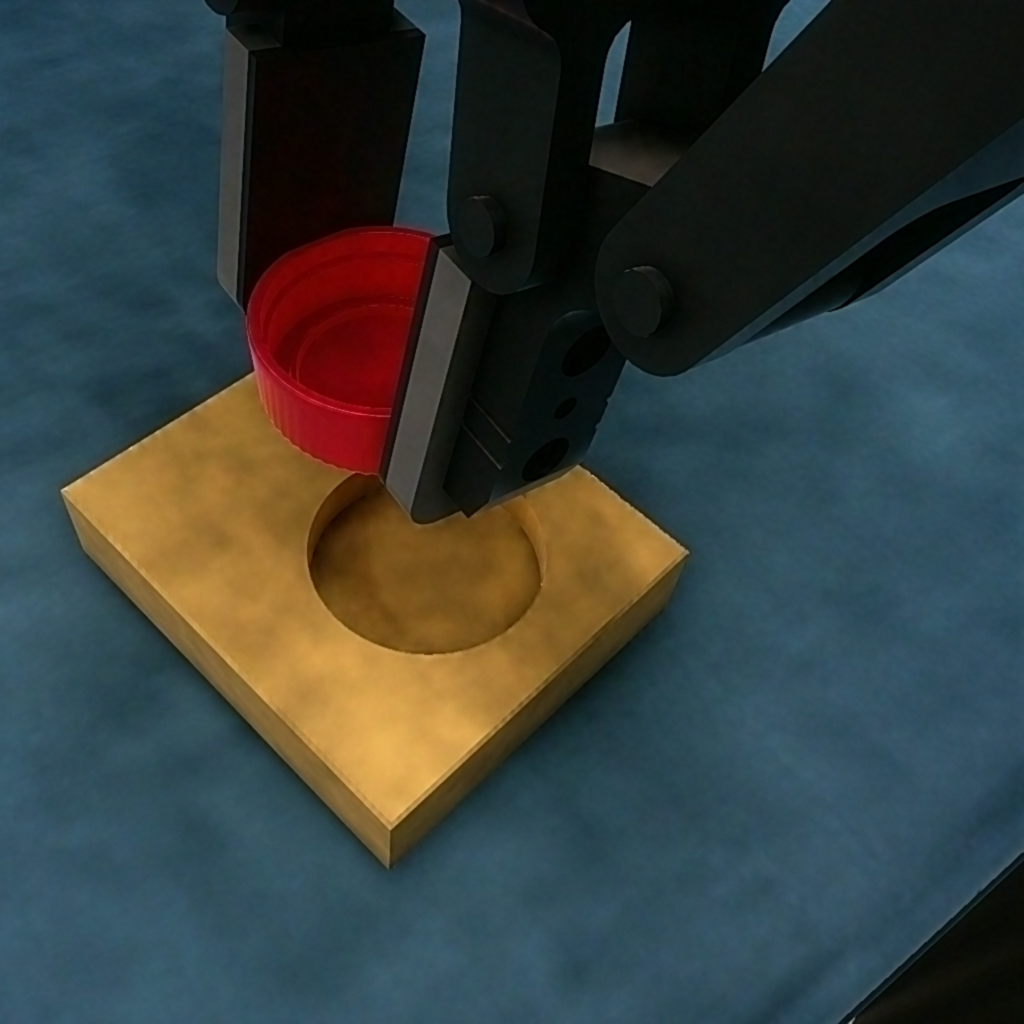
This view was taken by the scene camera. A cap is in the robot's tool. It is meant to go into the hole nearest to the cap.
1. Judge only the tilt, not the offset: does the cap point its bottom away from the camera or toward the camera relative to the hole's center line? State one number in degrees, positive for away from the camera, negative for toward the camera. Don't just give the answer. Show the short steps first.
Bottom at (384, 382)
10 mm back along its center line: (385, 326)
If it were straight, that would be at (385, 327)
The difference has a component of 0.7 px away from the camera
At about 5.9 px/mm, that's 0.7 / 5.9 = 0.1 mm
Its top leans asin(0.1 / 10) = 1° that way, so its bottom points toward the camera
So: -1
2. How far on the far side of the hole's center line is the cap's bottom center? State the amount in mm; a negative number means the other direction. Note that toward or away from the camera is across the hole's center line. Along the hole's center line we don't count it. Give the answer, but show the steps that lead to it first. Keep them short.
Bottom at (384, 382), hole at (428, 548)
Gap along the axis ≈ 30.2 mm
Pushed straight in, it lands at (383, 515)
Its miss has a component of 30.9 px away from the camera
Scale that way ≈ 5.49 px/mm
Offset = 30.9 / 5.49 = 5.6 mm
So: +5.6
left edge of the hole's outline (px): (307, 543)
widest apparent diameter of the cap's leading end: 249 px
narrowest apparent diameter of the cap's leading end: 183 px
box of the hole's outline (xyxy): [307, 454, 546, 654]
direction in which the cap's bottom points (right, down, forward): [-0.10, 0.58, 0.81]
